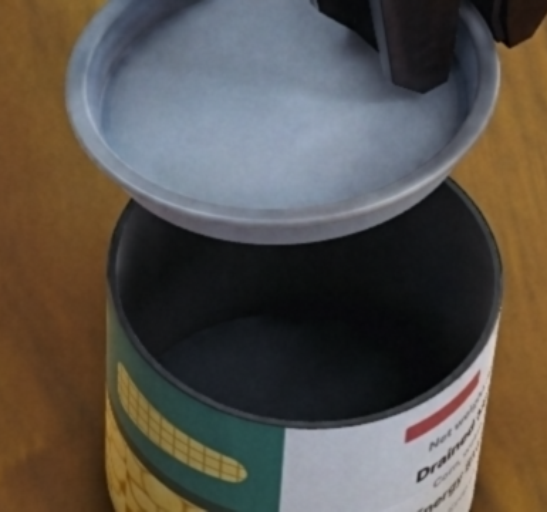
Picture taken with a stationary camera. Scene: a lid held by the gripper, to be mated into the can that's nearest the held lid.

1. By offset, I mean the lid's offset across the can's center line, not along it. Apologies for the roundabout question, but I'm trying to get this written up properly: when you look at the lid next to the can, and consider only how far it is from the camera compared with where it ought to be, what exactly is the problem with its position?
It's too far from the camera
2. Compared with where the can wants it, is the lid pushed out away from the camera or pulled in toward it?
Pushed out
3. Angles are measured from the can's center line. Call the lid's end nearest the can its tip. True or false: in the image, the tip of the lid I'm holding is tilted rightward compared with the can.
True
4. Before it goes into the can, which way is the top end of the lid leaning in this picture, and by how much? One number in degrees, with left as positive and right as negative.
5°
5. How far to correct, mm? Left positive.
-5.2 mm
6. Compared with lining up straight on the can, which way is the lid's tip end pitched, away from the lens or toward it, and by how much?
Toward the lens, 5°
